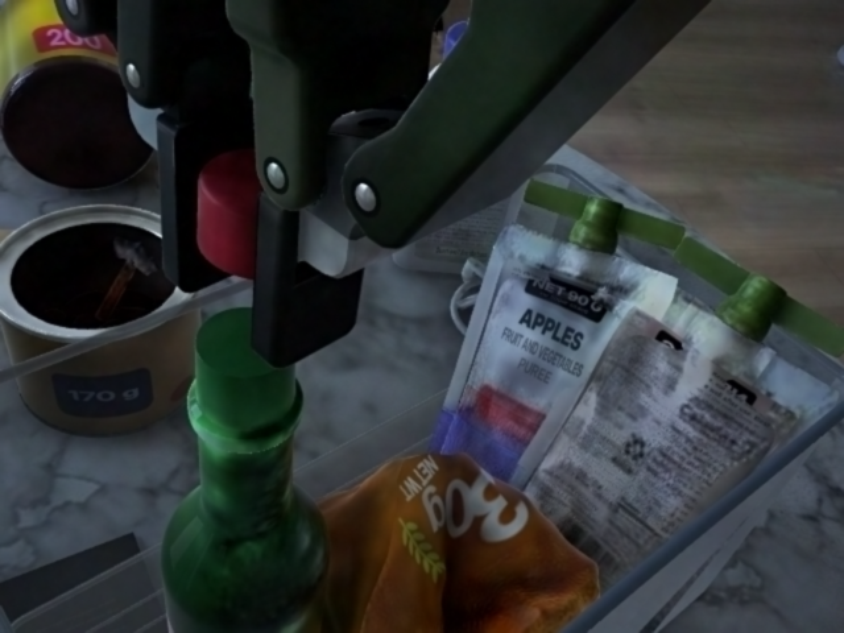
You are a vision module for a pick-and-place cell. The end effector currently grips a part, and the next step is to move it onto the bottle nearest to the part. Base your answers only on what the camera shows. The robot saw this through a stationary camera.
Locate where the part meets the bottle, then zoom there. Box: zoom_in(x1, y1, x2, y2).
zoom_in(90, 140, 380, 430)
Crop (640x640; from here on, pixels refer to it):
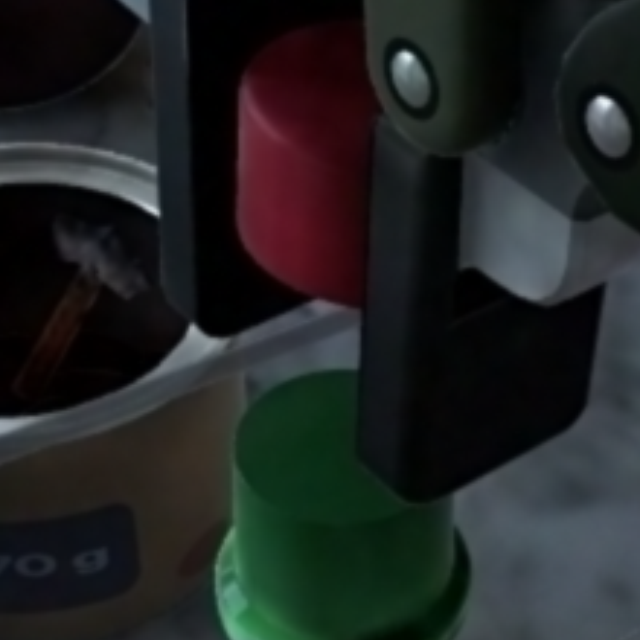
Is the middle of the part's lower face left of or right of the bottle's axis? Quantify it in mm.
Right, 3 mm
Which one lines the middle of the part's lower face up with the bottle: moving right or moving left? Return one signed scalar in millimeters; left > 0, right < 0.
3
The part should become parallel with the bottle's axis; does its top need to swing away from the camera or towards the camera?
Towards
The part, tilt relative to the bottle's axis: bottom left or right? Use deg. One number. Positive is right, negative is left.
-3
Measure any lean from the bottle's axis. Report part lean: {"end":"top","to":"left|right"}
{"end":"top","to":"right"}
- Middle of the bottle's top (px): (345, 443)
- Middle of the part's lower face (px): (380, 227)
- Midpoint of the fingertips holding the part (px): (373, 363)
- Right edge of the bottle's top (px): (456, 443)
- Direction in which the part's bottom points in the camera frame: [-0.19, 0.75, 0.63]
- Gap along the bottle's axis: 27 mm
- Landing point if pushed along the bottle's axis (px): (376, 447)
